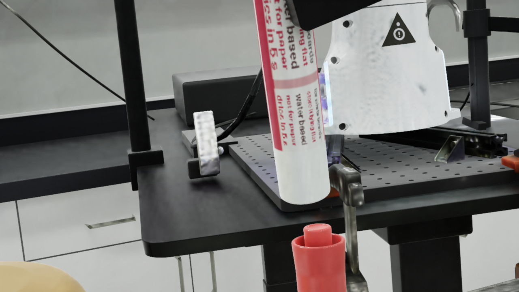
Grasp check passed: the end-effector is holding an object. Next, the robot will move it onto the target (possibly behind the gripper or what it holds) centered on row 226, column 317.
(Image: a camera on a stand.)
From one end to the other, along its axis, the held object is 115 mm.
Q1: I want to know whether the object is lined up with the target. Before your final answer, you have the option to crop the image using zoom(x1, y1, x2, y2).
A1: zoom(190, 90, 390, 290)
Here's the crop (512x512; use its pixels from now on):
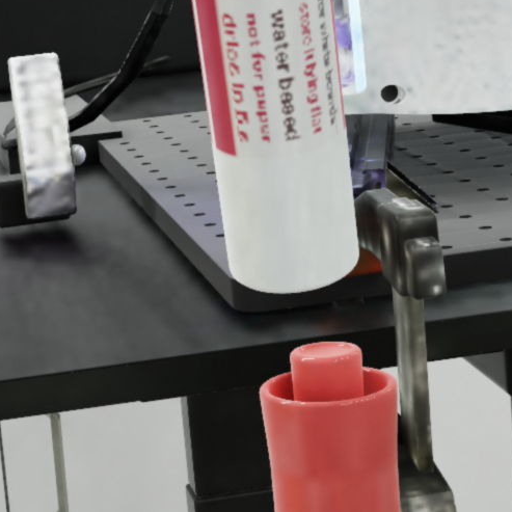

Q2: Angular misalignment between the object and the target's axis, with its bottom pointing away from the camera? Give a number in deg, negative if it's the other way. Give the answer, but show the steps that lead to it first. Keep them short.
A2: If it were straight, the object would be seen about 78° from end-on
It's seen about 63° from end-on
Its back end leans 78 - 63 = 15° nearer to the camera, so its bottom points further from the camera
Answer: 15

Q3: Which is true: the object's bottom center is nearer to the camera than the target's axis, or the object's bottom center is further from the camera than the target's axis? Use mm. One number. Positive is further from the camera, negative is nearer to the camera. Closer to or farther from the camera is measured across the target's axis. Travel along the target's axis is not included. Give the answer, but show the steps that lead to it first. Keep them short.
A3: Bottom at [294, 264], target at [325, 349]
Gap along the axis ≈ 13.7 mm
Pushed straight on, it lands at [302, 366]
Its miss has a component of 15.5 px nearer to the camera
Scale that way ≈ 1.99 px/mm
Offset = 15.5 / 1.99 = 7.8 mm
Answer: -7.8

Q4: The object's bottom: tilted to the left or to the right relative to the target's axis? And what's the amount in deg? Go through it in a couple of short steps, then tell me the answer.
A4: Bottom at [294, 264]
30 mm back along its center line: [268, 49]
If it were straight, that would be at [277, 35]
The difference has a component of 9.3 px to the left
At about 7.96 px/mm, that's 9.3 / 7.96 = 1.2 mm
Its back end leans asin(1.2 / 30) = 2° that way, so its bottom points to the right
Answer: 2 degrees right
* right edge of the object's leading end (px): [359, 257]
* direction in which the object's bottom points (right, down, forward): [0.13, 0.91, 0.39]
